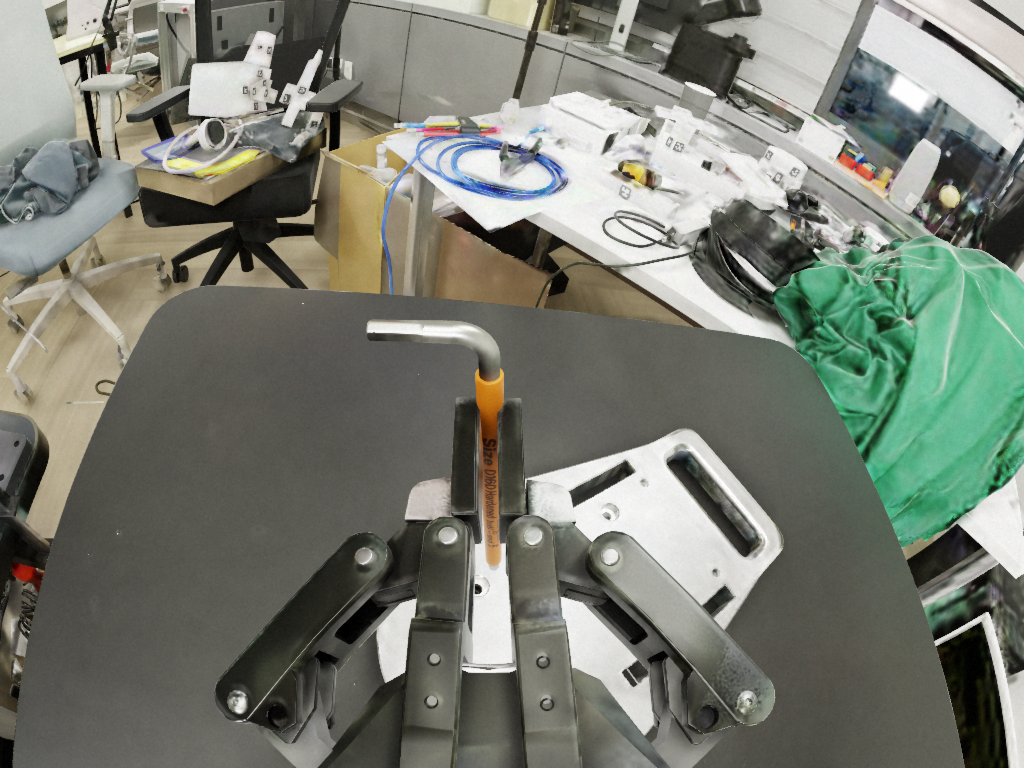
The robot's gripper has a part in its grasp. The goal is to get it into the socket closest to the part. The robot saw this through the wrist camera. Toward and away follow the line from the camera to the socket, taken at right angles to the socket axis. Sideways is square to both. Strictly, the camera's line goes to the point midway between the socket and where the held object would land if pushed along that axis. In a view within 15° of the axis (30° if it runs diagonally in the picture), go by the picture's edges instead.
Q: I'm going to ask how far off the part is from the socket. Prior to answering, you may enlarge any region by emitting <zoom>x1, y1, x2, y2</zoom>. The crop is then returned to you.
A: <zoom>430, 520, 530, 620</zoom>
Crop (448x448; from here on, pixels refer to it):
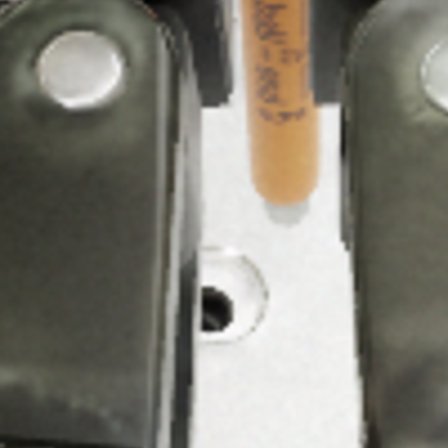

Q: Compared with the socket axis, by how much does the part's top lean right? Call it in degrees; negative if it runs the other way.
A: -10

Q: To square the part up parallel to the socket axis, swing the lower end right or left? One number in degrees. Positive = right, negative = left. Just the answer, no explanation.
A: -10

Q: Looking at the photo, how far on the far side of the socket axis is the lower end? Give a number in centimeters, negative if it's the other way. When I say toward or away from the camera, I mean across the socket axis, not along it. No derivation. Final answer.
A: +0.19

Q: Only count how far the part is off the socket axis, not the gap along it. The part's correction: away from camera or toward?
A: Toward the camera.
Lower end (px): (286, 210)
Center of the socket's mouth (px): (216, 294)
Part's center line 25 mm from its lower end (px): (283, 124)
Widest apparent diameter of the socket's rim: 96 px
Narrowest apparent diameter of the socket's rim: 88 px
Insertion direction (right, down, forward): [-0.20, 0.65, 0.73]
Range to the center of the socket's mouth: 28.1 cm
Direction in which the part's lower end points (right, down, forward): [-0.02, 0.67, 0.74]
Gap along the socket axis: 3.04 cm
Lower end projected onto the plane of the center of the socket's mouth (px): (245, 292)
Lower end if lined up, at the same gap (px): (254, 212)
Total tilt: 10°
